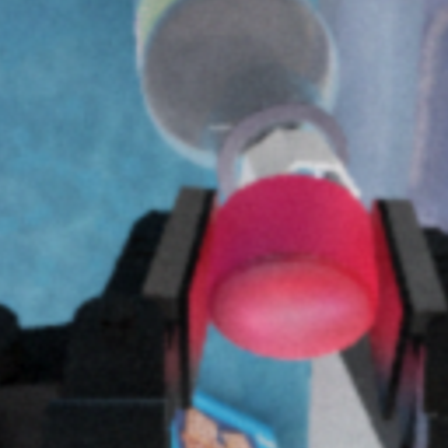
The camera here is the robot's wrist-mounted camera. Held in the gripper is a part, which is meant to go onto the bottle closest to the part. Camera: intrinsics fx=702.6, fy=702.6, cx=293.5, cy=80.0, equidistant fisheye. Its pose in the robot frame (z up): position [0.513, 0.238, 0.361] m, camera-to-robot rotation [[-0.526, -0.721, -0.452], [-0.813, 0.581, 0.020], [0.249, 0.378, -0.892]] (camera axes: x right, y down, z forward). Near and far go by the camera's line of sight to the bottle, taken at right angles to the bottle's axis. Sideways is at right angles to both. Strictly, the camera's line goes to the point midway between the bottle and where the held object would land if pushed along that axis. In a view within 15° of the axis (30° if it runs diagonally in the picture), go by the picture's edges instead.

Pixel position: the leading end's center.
x=293, y=235
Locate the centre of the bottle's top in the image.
x=306, y=209
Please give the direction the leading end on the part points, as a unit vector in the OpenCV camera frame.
[0.01, -0.53, 0.85]
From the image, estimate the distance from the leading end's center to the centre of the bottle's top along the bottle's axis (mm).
18
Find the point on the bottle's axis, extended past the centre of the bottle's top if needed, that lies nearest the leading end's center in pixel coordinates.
x=329, y=256
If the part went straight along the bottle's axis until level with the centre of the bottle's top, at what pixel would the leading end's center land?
x=272, y=187
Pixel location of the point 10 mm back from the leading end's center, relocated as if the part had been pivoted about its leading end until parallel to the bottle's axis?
x=307, y=266
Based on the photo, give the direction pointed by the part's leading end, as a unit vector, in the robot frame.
[-0.01, -0.30, -0.95]
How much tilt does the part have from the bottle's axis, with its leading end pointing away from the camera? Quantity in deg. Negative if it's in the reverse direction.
-3
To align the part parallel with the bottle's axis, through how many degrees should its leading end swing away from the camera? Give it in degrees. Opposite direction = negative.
3
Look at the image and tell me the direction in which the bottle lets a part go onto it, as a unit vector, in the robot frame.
[0.00, 0.00, -1.00]
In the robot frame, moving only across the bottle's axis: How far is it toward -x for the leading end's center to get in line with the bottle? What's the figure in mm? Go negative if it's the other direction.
10
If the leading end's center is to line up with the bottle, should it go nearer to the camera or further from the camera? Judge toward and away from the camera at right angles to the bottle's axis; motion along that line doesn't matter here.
Further
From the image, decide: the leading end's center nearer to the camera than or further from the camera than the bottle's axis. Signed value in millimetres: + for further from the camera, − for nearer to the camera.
-9
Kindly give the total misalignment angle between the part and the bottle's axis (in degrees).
17
